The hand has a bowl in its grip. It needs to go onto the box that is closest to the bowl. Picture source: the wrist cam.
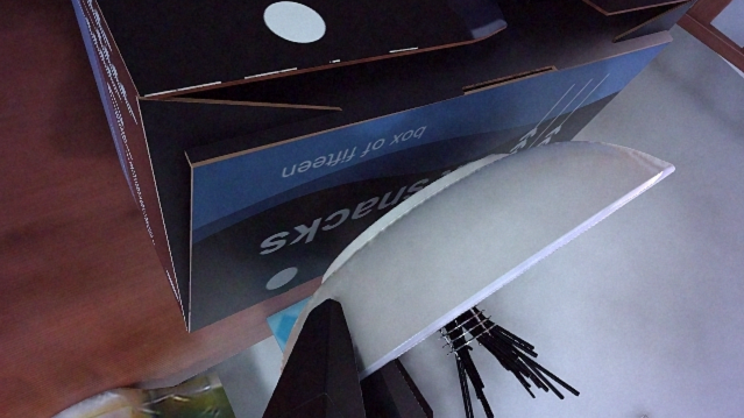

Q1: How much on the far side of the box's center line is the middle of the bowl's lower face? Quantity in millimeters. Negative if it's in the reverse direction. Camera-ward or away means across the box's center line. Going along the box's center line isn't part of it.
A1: 1.8
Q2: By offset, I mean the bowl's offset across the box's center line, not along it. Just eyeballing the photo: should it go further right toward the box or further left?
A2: It should go further right.
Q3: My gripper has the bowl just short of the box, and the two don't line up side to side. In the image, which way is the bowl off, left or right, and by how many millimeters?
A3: Left, 19.8 mm
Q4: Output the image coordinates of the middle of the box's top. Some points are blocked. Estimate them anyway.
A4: [442, 181]
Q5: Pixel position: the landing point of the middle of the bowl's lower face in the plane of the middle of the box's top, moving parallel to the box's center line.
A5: [406, 207]
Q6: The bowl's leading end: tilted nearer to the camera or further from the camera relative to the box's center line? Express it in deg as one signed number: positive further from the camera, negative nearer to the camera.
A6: -1.0
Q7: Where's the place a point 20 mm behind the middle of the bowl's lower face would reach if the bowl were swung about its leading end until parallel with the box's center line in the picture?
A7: [445, 266]
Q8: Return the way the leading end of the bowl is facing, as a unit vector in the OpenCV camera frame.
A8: [-0.53, -0.79, 0.30]
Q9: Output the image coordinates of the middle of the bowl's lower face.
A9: [420, 228]
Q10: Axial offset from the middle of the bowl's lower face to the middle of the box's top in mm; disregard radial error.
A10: 11.1 mm
